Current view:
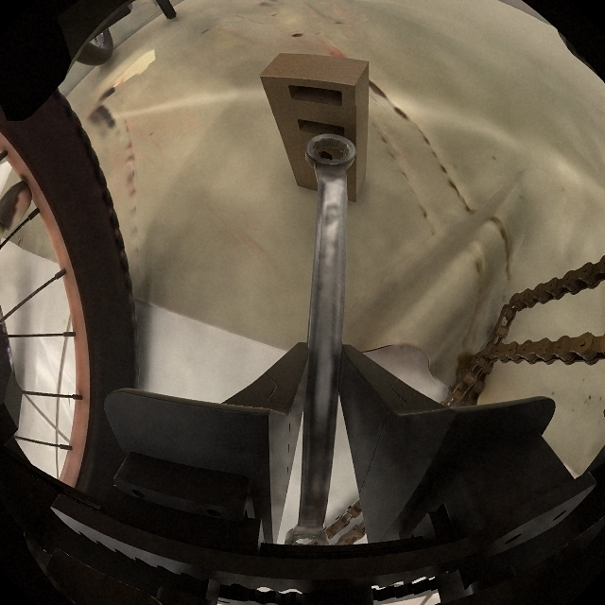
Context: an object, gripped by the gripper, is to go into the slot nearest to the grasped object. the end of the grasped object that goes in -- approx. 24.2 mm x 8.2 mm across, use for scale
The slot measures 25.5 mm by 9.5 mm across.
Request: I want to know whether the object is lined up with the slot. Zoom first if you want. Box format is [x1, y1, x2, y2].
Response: [220, 80, 440, 300]
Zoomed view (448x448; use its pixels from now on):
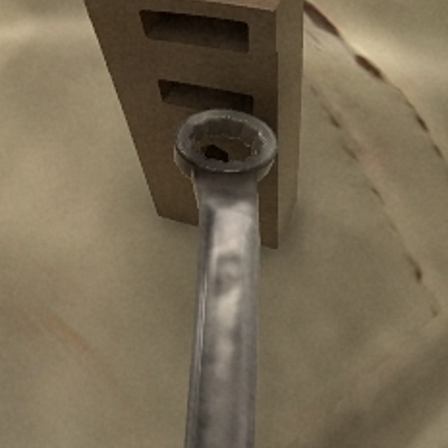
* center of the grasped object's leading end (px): (225, 117)
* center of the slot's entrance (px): (206, 99)
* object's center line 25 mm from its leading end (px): (222, 202)
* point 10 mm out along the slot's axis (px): (191, 125)
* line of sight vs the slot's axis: 50°
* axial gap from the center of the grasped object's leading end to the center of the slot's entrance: 0.0050 m
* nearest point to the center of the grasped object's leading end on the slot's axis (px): (198, 112)
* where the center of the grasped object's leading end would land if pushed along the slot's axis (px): (231, 104)
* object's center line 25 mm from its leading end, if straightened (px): (186, 192)

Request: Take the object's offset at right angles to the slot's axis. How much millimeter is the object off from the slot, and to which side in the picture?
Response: 6.3 mm to the right

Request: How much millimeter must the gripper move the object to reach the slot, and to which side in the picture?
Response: 6.3 mm to the left

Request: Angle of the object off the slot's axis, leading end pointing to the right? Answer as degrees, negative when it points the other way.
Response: -19

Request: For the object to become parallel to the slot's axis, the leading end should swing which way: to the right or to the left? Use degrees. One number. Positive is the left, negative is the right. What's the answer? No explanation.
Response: -19

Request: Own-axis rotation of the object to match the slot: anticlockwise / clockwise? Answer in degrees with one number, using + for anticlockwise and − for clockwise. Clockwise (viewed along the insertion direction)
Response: 10

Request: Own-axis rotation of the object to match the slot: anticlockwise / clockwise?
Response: anticlockwise

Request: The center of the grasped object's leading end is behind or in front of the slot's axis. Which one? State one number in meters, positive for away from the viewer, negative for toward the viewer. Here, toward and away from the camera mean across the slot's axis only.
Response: -0.0029

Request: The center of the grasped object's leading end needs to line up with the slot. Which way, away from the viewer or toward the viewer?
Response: away
